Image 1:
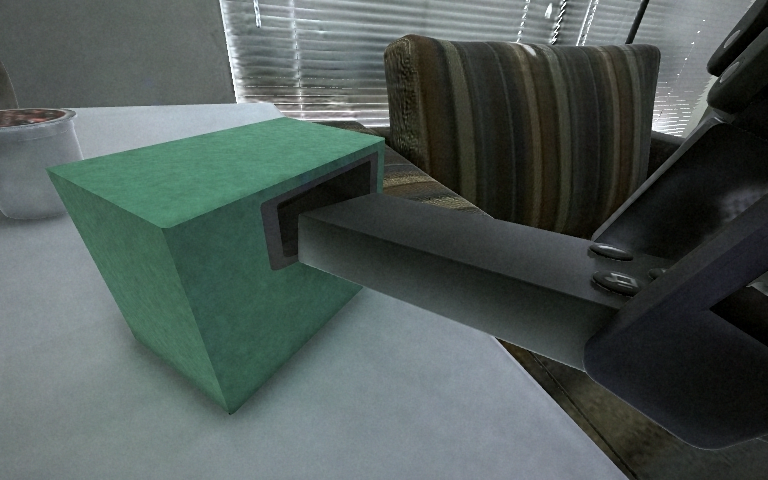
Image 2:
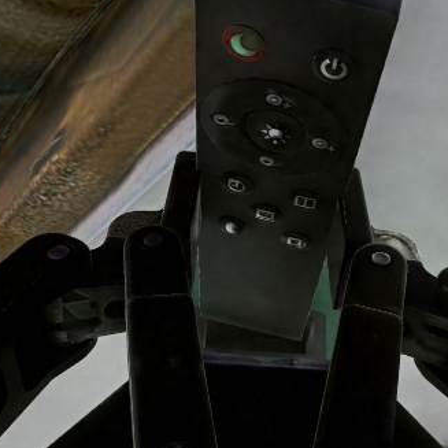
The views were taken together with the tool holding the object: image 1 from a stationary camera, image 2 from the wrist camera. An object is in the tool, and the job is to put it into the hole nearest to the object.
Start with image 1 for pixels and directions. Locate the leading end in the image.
(340, 224)

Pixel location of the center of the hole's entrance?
(332, 206)

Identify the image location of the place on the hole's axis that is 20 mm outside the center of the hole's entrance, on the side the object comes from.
(391, 226)

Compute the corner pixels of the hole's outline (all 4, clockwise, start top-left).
(276, 204), (370, 159), (369, 207), (284, 264)

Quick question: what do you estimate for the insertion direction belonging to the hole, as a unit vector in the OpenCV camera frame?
[-0.86, -0.31, 0.41]

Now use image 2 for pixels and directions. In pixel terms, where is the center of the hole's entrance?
(260, 329)

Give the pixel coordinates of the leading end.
(255, 311)

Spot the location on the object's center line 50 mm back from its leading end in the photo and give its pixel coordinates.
(265, 243)

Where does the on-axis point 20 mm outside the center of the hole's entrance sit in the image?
(264, 303)

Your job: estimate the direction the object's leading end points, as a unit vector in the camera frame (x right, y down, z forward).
[-0.13, 0.55, 0.83]

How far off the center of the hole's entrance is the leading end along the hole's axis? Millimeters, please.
1.0 mm

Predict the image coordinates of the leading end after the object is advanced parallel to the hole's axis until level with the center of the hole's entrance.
(254, 313)

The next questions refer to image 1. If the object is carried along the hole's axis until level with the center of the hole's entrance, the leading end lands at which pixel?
(337, 223)

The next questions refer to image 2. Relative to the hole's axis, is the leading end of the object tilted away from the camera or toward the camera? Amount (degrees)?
Away, 3°

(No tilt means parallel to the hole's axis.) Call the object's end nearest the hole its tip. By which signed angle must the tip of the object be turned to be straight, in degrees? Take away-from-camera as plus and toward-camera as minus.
-3°

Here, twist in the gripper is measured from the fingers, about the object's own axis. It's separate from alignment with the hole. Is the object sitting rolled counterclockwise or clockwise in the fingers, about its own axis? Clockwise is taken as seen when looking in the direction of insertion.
Clockwise

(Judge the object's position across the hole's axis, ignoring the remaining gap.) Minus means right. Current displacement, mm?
2.9 mm

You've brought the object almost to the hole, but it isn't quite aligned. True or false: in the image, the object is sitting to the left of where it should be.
True

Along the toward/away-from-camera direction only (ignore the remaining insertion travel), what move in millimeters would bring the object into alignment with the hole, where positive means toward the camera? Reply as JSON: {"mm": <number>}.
{"mm": 6.5}

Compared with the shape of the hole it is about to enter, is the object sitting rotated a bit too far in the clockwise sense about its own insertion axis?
Yes

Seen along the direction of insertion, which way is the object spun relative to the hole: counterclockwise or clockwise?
It's spun clockwise.

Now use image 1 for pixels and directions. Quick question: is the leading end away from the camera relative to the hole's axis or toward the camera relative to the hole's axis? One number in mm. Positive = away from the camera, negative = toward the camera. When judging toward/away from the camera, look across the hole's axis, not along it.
+5.7

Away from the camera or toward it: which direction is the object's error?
Away from the camera.
